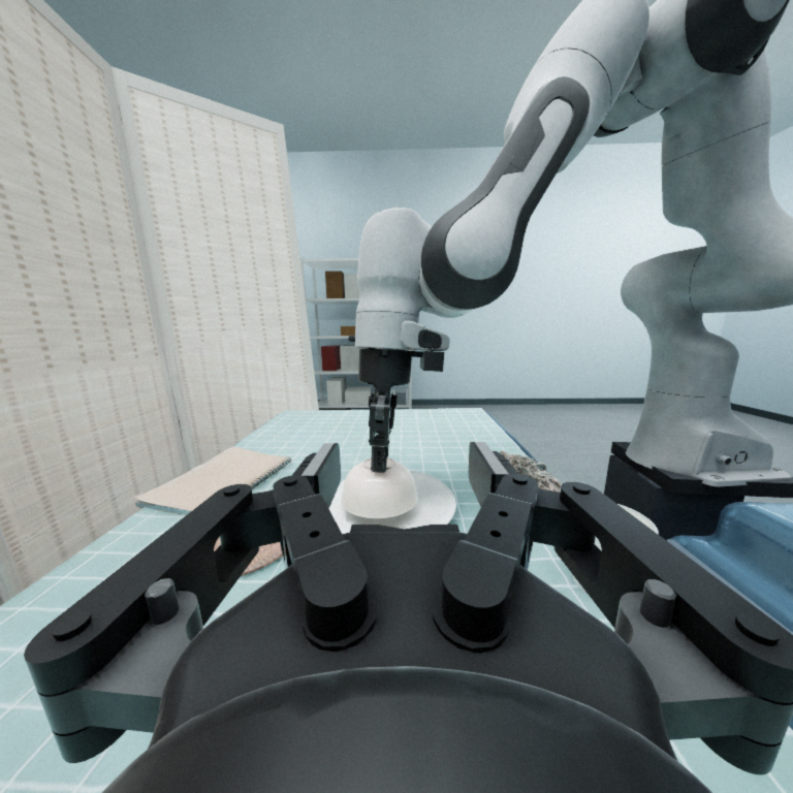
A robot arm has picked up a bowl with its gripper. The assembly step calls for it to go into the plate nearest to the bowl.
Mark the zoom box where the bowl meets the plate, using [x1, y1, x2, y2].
[240, 340, 510, 610]
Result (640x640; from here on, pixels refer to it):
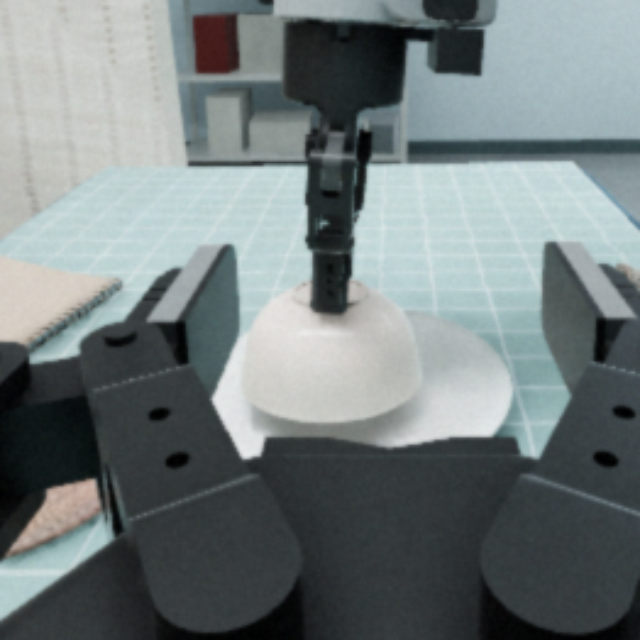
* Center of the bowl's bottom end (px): [331, 374]
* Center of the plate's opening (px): [356, 378]
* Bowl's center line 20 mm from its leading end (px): [331, 345]
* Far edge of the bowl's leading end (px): [332, 336]
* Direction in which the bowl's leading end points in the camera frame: [0.01, 0.99, 0.14]
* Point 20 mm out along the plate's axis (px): [356, 350]
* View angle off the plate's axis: 58°
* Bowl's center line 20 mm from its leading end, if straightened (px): [330, 346]
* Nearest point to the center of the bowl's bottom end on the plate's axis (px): [356, 364]
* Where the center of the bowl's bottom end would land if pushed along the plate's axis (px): [331, 388]
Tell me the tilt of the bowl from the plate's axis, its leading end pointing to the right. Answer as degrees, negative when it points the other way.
-1
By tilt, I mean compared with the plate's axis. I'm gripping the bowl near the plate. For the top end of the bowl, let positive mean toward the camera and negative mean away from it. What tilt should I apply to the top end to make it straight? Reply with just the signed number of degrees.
5
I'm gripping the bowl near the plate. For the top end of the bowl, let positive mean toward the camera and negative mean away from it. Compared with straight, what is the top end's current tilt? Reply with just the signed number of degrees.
-5
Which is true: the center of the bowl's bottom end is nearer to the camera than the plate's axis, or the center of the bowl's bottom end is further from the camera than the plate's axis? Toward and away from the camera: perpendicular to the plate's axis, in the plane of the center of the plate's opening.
Nearer
